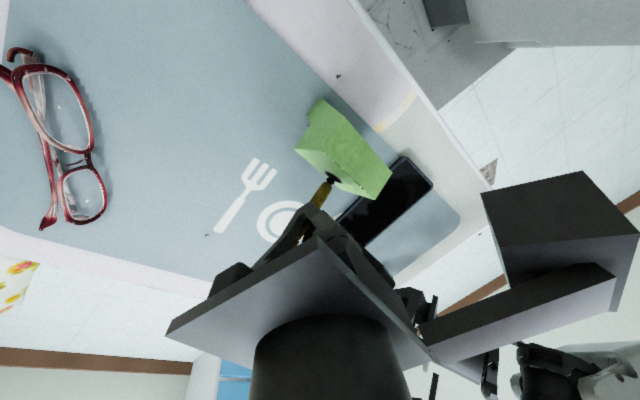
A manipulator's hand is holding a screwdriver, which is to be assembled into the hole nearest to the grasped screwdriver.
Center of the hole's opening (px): [333, 177]
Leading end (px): [331, 180]
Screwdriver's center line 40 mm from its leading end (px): [308, 215]
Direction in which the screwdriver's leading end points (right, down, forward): [0.49, -0.75, 0.45]
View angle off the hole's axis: 77.2°
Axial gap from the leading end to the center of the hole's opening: 1.2 mm
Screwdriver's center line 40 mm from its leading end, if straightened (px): [306, 217]
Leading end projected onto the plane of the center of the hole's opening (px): [331, 179]
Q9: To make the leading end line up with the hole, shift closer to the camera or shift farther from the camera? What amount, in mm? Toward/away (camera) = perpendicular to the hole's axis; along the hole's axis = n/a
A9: Can't tell exactly from this view: somewhere between 21.0 mm closer and 5.0 mm closer. A closer look or another angle would help.
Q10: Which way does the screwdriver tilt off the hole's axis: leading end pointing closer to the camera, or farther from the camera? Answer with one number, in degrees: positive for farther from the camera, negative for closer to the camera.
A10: 20.8
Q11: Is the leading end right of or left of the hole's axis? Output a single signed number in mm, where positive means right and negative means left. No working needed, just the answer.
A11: -0.2
